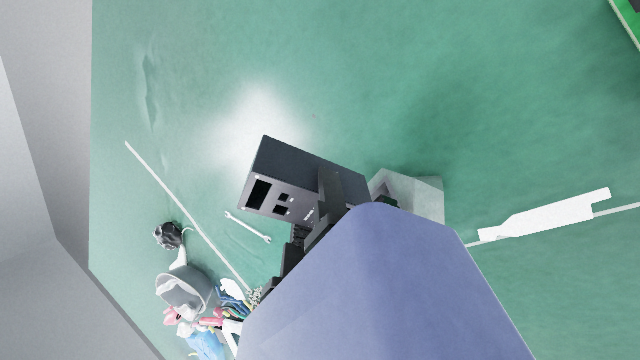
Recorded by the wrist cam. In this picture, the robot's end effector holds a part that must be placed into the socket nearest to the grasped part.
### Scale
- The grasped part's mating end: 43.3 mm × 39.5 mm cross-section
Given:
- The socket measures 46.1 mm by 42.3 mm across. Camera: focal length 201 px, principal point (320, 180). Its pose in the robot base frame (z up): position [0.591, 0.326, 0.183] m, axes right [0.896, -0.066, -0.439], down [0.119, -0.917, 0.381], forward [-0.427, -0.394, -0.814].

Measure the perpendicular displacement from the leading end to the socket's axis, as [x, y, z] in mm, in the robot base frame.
[-1.6, 0.1, -2.1]

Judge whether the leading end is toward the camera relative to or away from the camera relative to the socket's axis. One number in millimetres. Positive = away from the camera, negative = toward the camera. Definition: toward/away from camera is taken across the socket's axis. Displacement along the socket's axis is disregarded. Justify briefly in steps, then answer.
Leading end at (356, 206), socket at (377, 212)
Gap along the axis ≈ 24.7 mm
Pushed straight in, it lands at (378, 213)
Its miss has a component of 1.7 px toward the camera
Scale that way ≈ 0.69 px/mm
Offset = 1.7 / 0.69 = 2.5 mm
Final answer: -2.5

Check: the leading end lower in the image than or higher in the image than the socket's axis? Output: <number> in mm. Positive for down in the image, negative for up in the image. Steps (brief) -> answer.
Leading end at (356, 206), socket at (377, 212)
Gap along the axis ≈ 24.7 mm
Pushed straight in, it lands at (378, 213)
Its miss has a component of 1.0 px down in the image
Scale that way ≈ 1.05 px/mm
Offset = 1.0 / 1.05 = 1.0 mm
Final answer: +1.0

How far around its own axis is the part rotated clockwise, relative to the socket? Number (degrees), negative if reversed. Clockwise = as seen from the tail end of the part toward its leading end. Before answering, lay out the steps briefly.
Across its leading end, its midline runs from (344, 218) to (370, 192)
Matched to the socket, that would run from (345, 218) to (370, 192)
So it's rolled about 1° clockwise
Final answer: +1

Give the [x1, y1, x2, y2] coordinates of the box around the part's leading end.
[342, 175, 376, 238]

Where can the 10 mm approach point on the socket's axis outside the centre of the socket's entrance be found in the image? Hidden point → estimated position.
(368, 209)

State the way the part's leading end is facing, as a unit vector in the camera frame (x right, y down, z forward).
[0.88, 0.32, 0.35]
